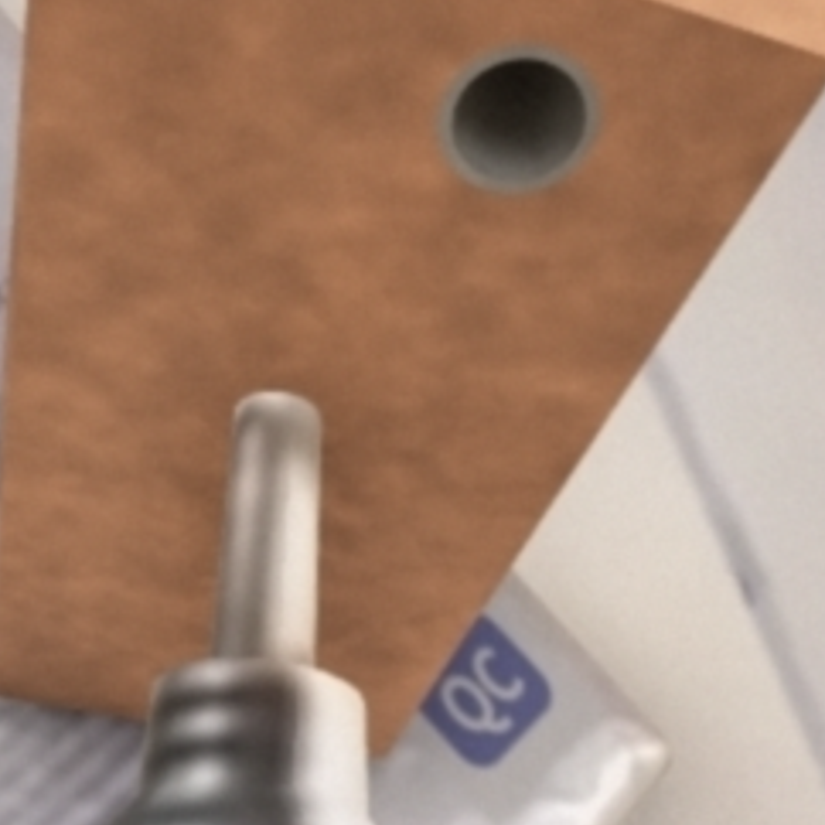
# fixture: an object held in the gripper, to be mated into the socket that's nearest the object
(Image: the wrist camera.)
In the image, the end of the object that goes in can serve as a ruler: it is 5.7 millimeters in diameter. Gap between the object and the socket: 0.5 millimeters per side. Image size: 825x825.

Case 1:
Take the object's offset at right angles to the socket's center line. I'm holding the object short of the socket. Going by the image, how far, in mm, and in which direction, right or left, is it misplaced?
12.7 mm, left
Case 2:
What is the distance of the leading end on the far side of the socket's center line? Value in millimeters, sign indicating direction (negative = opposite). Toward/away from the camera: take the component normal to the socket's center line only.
12.3
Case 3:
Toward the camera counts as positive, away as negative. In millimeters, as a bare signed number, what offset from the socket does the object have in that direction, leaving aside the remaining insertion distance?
-12.3
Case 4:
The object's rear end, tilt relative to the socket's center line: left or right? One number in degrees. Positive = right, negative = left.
-2
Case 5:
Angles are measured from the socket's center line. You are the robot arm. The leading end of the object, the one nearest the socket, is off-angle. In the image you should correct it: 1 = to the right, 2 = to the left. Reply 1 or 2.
2
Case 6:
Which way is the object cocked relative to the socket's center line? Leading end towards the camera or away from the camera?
Towards
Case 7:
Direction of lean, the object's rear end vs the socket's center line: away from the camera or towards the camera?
Away
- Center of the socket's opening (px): (518, 123)
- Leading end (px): (278, 417)
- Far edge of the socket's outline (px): (511, 182)
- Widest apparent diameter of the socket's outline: 137 px
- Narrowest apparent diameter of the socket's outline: 120 px
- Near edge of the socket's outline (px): (525, 58)
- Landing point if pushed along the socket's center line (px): (282, 311)
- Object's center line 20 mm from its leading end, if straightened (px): (265, 729)
